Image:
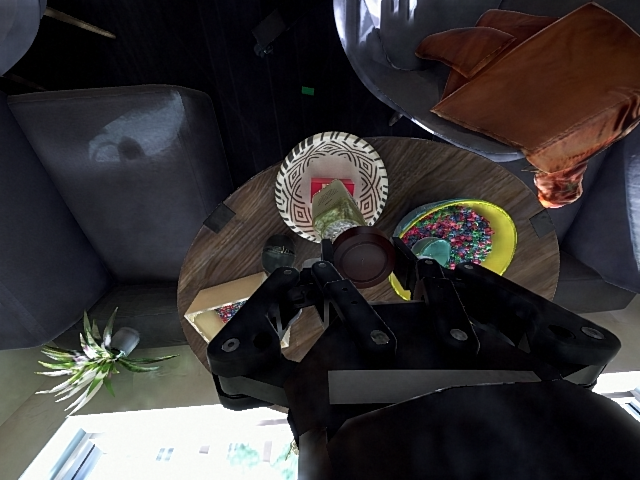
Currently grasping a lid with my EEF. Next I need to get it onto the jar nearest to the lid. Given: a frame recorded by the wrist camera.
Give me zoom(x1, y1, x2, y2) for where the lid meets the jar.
zoom(310, 190, 410, 290)
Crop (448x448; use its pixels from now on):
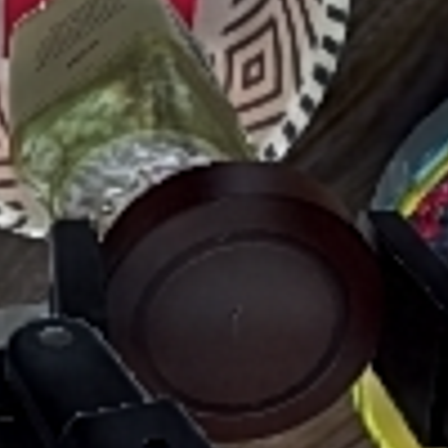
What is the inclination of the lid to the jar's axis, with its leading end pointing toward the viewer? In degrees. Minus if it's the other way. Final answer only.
0
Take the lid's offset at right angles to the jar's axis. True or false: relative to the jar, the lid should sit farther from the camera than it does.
True
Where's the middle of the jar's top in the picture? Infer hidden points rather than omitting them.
[151, 222]
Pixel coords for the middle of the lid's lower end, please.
[225, 285]
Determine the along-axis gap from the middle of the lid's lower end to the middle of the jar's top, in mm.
31.3 mm
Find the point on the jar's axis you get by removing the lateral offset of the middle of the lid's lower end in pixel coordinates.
[175, 313]
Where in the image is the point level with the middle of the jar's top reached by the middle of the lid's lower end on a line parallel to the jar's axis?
[194, 198]
